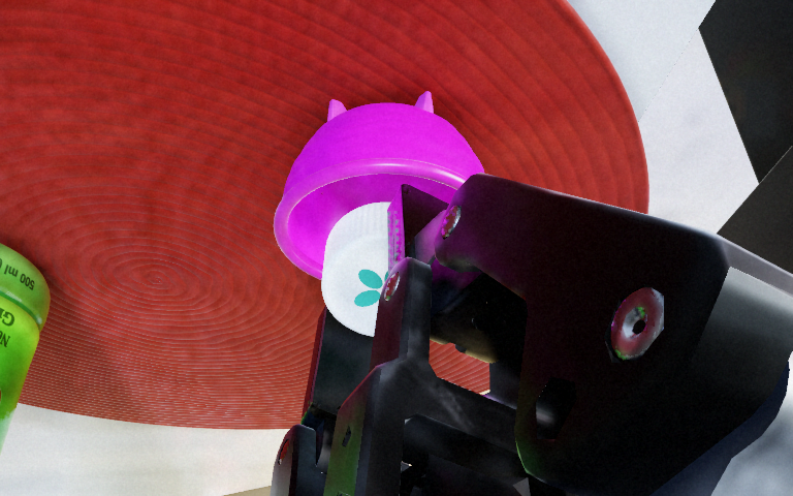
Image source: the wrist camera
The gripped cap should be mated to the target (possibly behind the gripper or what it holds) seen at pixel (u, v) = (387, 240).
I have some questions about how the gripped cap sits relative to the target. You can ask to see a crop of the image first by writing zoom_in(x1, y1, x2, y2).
zoom_in(190, 0, 630, 440)
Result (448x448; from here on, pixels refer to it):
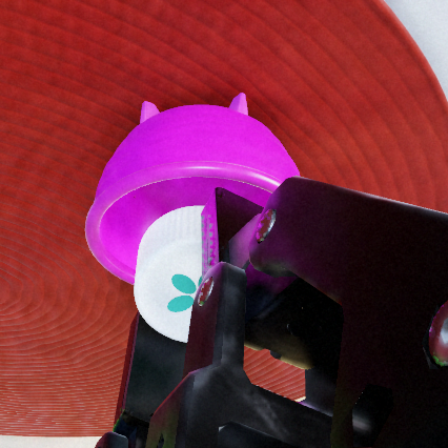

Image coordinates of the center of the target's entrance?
(200, 244)

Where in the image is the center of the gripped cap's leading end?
(198, 257)

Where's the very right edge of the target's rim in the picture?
(304, 245)

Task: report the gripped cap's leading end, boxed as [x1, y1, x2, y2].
[138, 203, 258, 305]

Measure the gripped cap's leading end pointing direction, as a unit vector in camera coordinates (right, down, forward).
[-0.02, -0.54, 0.84]

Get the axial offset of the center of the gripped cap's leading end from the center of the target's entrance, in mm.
8 mm

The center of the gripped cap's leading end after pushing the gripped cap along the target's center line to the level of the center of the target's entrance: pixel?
(199, 230)

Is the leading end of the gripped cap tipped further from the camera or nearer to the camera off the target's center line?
further

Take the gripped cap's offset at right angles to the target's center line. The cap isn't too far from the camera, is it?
No, it isn't.

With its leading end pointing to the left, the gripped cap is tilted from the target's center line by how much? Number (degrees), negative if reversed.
0.7
